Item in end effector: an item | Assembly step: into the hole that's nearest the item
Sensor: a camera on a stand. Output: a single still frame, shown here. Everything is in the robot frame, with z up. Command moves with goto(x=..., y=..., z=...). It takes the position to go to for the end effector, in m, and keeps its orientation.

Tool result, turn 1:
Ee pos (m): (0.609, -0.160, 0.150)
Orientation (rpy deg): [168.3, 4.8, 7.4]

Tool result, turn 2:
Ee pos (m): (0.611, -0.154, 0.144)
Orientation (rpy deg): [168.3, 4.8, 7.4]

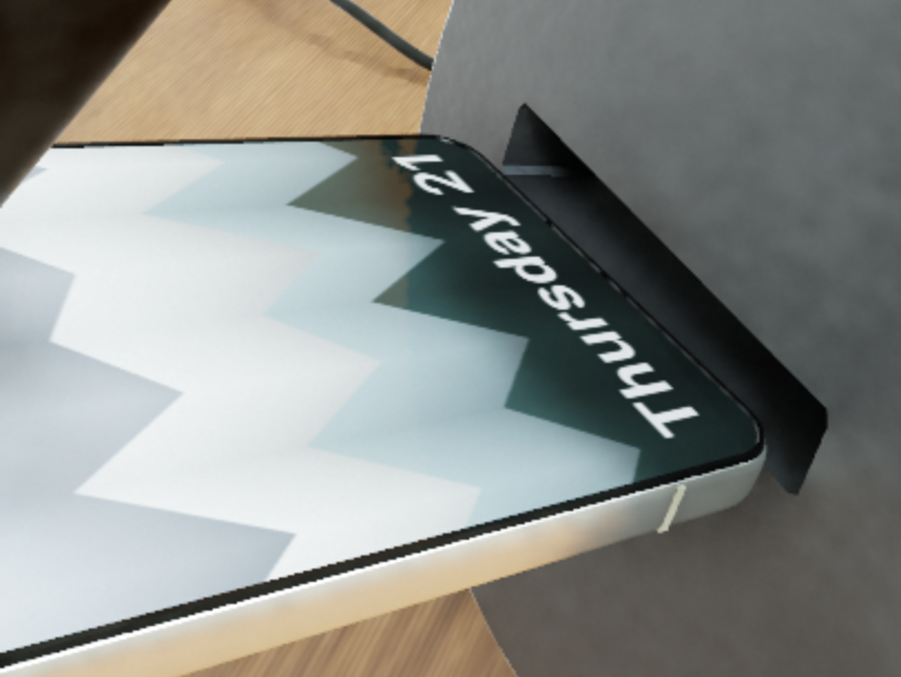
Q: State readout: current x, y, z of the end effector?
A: (0.611, -0.154, 0.144)
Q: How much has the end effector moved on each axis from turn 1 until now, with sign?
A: (0.002, 0.006, -0.006)
